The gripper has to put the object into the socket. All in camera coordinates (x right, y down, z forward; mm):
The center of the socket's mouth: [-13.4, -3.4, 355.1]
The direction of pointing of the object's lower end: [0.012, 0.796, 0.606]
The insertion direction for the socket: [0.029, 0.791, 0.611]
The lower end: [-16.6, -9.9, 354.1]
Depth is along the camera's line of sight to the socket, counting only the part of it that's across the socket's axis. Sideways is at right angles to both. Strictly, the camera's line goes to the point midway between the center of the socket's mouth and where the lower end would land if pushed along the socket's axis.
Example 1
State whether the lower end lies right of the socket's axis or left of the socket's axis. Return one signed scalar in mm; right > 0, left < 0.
-3
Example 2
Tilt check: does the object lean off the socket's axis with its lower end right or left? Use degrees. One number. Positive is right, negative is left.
-1
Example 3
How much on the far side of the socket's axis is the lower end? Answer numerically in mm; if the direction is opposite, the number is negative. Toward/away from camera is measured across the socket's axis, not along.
+3
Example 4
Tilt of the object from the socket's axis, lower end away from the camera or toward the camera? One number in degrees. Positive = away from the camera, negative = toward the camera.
0
